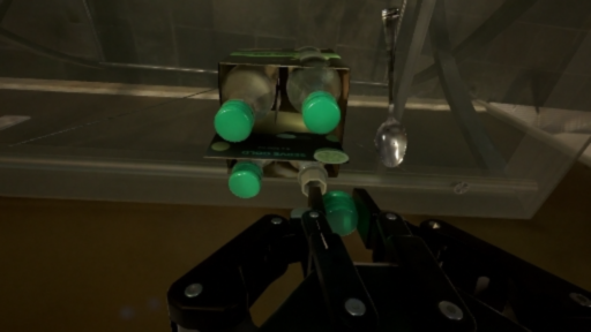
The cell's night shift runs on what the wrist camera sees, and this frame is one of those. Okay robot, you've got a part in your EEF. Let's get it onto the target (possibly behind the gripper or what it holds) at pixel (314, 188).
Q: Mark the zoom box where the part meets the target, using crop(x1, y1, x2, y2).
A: crop(290, 130, 410, 250)
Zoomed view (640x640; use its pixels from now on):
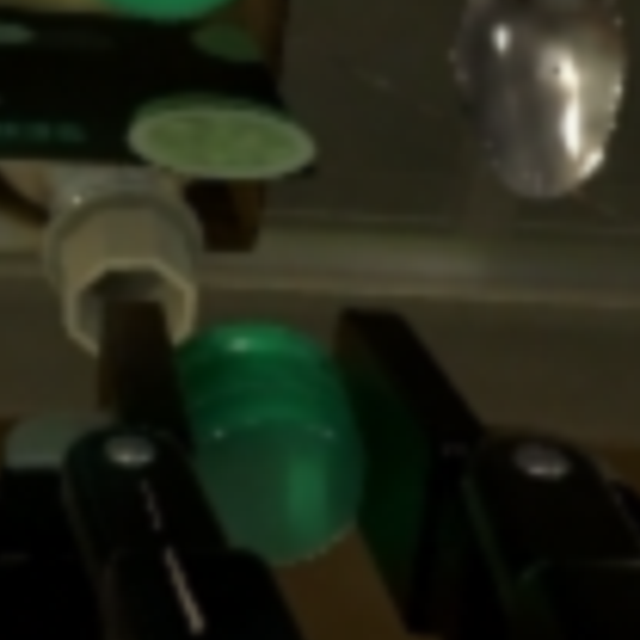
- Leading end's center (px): (241, 399)
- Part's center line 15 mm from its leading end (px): (259, 487)
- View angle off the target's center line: 38°
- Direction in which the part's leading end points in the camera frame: [-0.01, -0.55, 0.83]
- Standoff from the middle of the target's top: 32.3 mm
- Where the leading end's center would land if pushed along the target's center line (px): (208, 251)
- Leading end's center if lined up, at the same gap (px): (149, 464)
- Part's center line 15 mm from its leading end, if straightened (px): (260, 485)

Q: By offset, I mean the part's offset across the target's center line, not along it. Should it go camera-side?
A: No.

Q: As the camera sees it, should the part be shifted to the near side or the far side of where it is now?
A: the far side
